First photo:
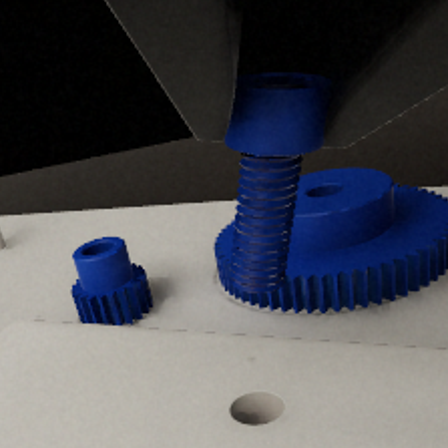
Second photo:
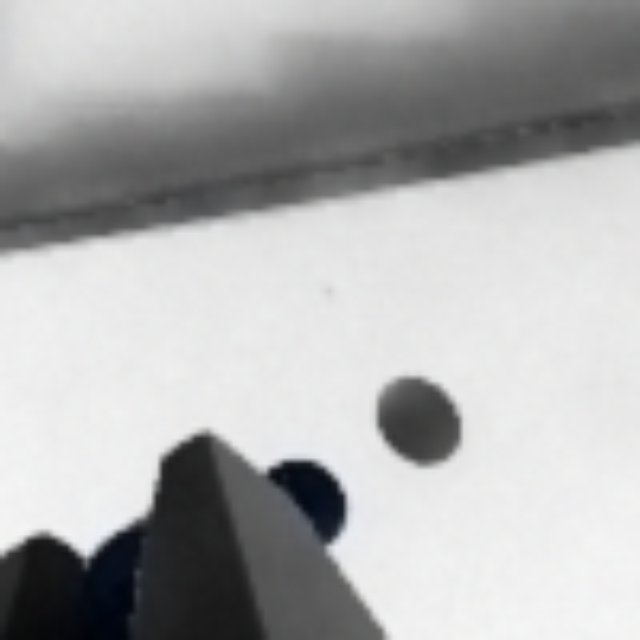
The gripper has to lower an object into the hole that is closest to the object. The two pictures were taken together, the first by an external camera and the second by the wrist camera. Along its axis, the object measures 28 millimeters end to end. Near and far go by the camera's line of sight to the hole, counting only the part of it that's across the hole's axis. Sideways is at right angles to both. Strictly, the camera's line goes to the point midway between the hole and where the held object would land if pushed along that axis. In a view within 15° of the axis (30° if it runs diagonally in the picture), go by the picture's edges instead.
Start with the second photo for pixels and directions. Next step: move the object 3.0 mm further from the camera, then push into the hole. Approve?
Not yet. Tilt the object's rear end 14° further from the camera, pivoting on its leading end. Then make that move, and push it straight in.
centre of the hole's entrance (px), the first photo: (256, 407)
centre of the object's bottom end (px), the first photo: (256, 281)
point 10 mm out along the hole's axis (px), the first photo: (248, 359)
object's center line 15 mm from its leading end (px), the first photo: (268, 183)
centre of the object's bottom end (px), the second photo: (303, 503)
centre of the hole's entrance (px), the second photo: (417, 420)
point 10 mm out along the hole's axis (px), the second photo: (364, 460)
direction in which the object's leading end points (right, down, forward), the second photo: [0.34, -0.01, 0.94]
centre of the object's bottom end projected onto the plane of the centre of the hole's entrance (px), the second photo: (437, 403)
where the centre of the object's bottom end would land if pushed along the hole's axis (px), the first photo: (274, 404)
